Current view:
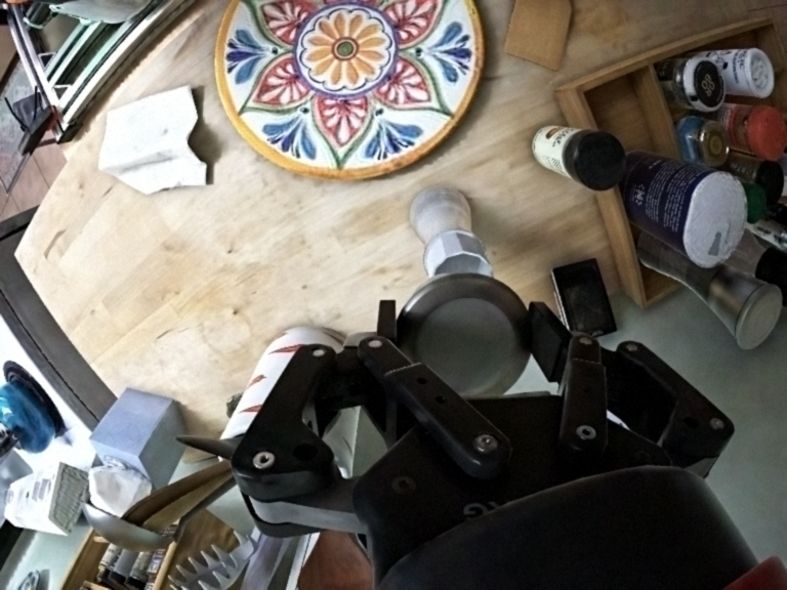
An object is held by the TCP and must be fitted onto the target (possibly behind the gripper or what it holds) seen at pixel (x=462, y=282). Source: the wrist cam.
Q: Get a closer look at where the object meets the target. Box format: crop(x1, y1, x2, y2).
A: crop(310, 230, 530, 450)
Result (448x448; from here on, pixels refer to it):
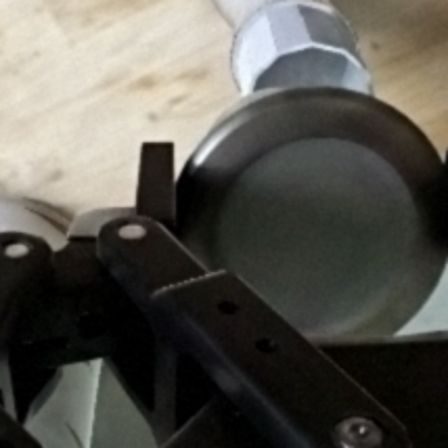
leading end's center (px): (279, 167)
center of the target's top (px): (310, 105)
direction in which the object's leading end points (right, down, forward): [0.01, -0.20, 0.98]
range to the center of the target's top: 24.1 cm
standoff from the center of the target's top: 22.7 mm
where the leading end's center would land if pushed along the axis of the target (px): (272, 132)
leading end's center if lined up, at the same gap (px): (321, 138)
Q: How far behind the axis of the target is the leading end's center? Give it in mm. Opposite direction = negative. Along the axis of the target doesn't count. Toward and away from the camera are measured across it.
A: 5.9
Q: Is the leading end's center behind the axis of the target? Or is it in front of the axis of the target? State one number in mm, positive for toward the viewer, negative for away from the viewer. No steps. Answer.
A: -5.9
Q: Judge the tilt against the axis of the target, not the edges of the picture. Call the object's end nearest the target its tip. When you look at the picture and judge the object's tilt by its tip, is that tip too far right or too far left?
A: The tip is too far left.
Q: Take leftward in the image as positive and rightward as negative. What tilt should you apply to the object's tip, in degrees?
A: -5°
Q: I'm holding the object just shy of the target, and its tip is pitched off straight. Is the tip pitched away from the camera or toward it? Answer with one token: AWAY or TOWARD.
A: AWAY
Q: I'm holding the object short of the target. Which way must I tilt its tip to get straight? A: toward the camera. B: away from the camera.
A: A
